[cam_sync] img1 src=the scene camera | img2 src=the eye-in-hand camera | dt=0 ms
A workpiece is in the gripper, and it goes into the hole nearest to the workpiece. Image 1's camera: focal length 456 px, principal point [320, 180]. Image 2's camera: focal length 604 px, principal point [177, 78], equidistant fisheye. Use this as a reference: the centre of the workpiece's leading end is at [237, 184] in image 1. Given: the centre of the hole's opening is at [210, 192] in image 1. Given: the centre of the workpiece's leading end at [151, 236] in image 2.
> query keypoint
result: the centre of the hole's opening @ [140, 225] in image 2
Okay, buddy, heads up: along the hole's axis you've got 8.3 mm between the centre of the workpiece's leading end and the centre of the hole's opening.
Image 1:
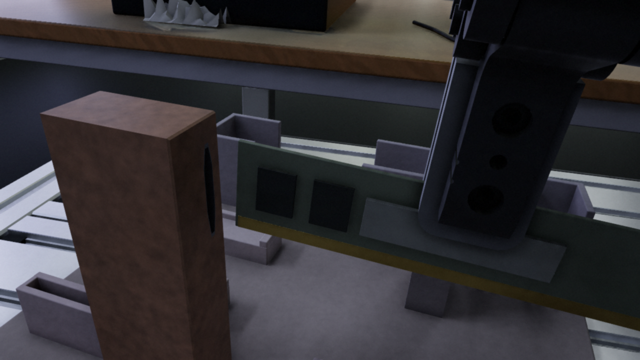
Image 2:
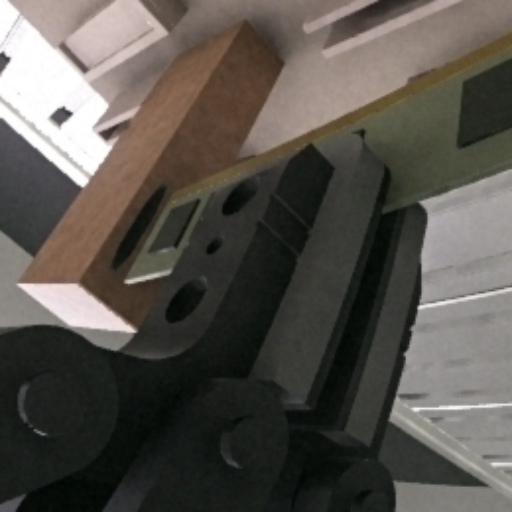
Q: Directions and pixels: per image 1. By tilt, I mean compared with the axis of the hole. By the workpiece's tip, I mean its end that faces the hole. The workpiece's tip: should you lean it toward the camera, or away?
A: away

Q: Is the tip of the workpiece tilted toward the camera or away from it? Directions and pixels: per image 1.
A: toward

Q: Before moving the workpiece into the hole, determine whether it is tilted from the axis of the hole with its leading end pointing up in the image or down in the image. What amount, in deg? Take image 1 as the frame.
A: 1° up

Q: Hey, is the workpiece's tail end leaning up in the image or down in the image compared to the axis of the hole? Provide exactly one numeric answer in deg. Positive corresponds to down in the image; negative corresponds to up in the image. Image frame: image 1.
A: 1

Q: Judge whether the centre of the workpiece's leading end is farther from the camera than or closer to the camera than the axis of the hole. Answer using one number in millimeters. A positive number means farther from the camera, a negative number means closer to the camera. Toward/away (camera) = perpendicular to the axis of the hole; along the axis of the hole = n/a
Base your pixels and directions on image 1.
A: -2

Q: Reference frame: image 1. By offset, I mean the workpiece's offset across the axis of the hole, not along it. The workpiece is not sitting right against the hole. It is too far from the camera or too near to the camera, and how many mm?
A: Too near to the camera, by 2 mm.
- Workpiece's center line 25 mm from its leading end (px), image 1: [331, 207]
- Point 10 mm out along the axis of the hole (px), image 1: [243, 200]
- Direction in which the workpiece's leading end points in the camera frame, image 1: [-0.96, -0.23, 0.16]
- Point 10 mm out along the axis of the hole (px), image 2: [164, 221]
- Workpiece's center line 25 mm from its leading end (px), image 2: [223, 211]
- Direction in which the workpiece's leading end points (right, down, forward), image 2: [-0.57, 0.39, 0.72]
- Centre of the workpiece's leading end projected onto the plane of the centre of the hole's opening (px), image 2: [131, 239]
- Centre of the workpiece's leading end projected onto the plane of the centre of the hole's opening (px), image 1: [208, 178]
